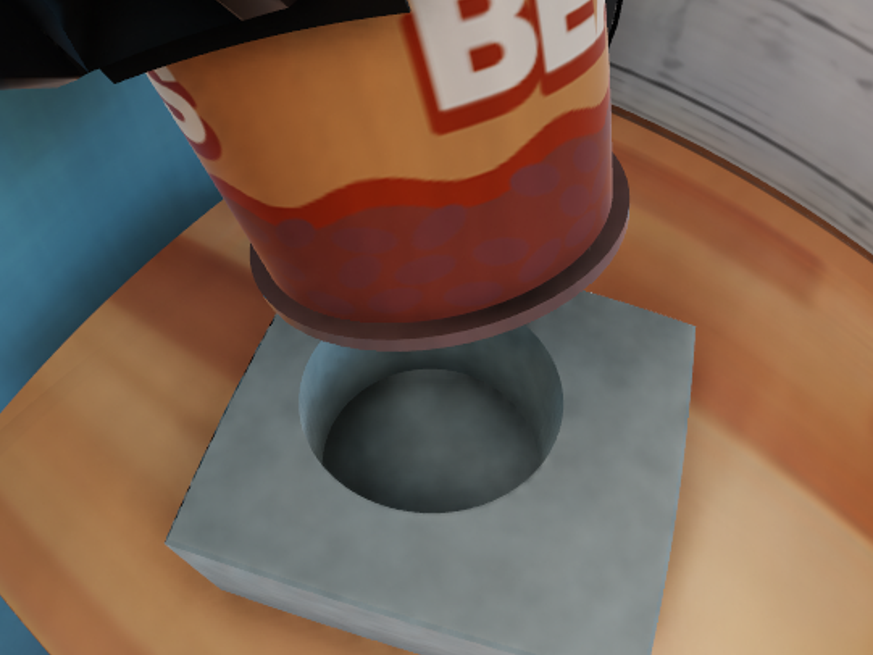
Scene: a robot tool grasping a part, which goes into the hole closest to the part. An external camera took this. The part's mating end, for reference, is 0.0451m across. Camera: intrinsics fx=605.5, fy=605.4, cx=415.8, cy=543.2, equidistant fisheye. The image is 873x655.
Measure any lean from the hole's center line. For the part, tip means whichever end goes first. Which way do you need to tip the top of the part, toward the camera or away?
toward

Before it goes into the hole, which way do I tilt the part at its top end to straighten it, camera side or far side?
Camera side

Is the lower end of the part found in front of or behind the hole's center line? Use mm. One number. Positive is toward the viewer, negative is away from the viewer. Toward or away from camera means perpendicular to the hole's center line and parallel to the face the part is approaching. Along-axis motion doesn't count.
-0.5

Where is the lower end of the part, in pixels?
(433, 205)

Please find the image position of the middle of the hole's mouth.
(431, 389)

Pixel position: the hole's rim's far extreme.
(432, 291)

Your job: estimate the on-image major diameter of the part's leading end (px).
378 px

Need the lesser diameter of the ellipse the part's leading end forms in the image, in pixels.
228 px

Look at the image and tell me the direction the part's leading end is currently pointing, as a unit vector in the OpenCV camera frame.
[0.23, 0.34, 0.91]

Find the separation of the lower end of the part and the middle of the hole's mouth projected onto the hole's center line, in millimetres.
40.2 mm

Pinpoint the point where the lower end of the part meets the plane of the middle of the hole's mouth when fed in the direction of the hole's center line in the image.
(432, 387)

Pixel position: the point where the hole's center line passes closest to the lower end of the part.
(432, 207)
